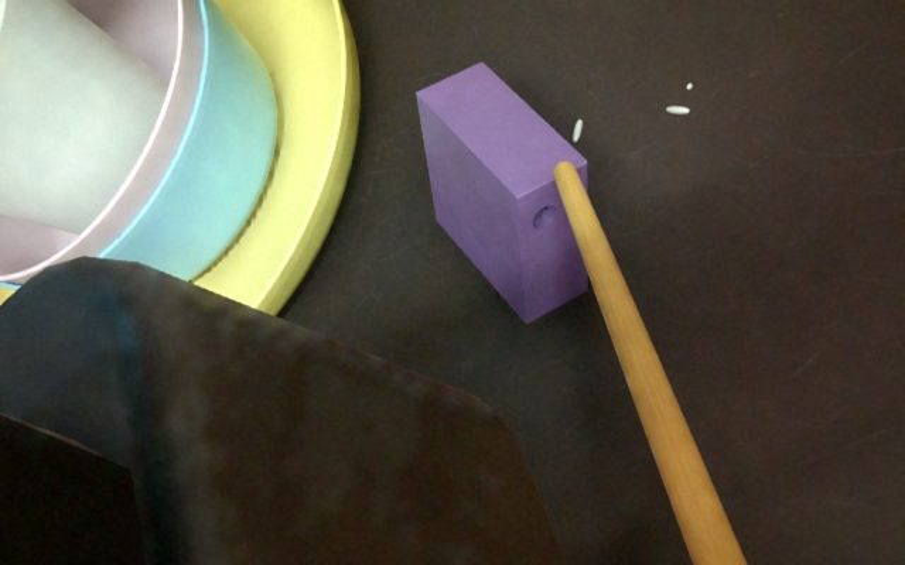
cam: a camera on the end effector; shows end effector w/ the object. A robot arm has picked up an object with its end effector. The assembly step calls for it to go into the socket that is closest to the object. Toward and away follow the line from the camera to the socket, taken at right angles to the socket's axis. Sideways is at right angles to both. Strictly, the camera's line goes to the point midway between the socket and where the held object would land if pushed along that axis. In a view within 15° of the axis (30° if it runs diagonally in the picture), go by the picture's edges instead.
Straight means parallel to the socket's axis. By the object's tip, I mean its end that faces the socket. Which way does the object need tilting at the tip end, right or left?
Left

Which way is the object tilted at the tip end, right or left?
Right

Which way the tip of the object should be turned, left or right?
It should be turned to the left.

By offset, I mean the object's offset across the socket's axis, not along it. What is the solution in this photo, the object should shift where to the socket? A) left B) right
A

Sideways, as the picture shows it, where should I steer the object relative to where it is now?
Further left

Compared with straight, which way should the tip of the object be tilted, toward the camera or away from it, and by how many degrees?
Toward the camera, 19°

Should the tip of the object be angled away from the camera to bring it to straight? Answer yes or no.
no

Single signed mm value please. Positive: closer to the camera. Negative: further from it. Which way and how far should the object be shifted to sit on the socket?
-10

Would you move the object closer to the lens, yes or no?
No
